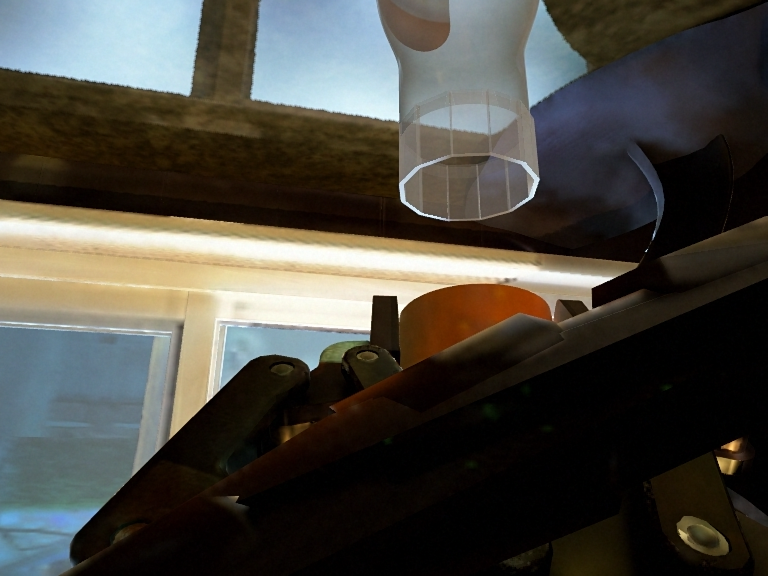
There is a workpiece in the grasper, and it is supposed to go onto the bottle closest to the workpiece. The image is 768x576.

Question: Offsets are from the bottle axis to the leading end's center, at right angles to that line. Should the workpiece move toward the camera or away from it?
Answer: toward
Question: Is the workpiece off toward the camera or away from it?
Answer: away
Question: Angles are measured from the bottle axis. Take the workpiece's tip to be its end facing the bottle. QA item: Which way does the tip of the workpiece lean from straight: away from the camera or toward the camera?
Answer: The tip leans 8° away from the camera.
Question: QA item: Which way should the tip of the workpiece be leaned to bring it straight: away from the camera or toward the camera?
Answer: The tip should be leaned 8° toward the camera.
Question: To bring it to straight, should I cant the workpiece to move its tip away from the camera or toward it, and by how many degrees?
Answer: Tip toward the camera, 8°
